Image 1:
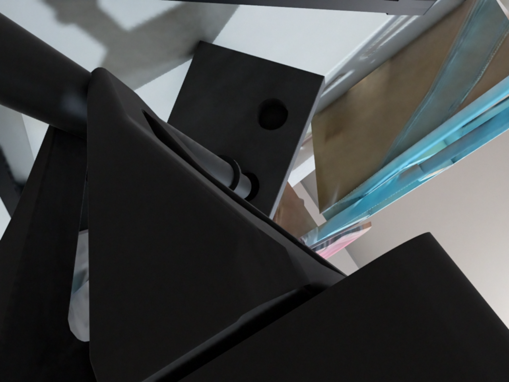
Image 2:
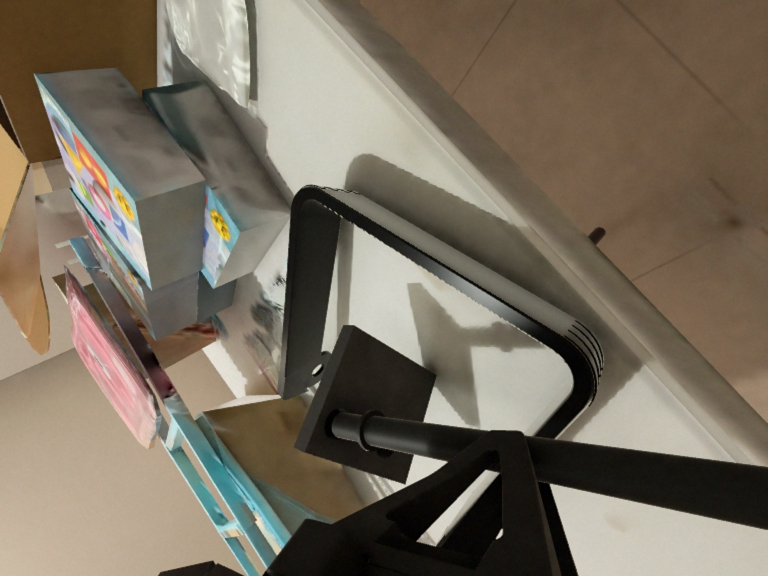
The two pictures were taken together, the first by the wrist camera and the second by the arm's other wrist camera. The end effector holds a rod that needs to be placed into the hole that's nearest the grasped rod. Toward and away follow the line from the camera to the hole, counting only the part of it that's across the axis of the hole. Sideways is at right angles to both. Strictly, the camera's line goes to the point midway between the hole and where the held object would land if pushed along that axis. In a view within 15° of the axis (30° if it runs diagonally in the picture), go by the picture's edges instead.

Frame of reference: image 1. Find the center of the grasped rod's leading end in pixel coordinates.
(238, 187)

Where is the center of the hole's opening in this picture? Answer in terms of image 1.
(243, 186)

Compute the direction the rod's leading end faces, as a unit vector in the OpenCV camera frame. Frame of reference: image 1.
[0.29, 0.16, 0.94]

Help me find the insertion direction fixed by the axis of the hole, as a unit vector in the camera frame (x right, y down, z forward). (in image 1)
[0.21, 0.11, 0.97]

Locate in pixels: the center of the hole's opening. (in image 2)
(337, 424)

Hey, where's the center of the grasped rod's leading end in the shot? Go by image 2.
(341, 425)

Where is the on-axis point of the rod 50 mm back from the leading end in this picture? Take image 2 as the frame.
(401, 435)

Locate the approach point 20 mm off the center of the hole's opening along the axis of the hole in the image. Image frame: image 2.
(356, 431)

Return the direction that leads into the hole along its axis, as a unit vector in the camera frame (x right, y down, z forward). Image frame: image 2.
[-0.66, 0.08, 0.75]

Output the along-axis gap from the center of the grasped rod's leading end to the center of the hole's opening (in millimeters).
5.8 mm

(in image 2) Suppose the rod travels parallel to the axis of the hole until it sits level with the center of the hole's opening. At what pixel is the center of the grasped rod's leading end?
(336, 423)

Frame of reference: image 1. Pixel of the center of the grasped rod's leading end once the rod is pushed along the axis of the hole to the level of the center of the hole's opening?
(241, 188)

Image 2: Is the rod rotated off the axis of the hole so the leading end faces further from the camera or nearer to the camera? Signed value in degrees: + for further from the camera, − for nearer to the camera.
-1

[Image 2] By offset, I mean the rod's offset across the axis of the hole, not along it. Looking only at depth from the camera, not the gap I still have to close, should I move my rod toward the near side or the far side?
Toward the far side.

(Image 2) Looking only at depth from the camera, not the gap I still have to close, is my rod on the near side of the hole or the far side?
It's on the near side.

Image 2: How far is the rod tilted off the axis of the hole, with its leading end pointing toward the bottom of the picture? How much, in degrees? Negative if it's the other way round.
+5

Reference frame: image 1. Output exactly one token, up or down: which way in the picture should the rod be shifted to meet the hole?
up

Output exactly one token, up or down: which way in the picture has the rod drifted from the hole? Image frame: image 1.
down
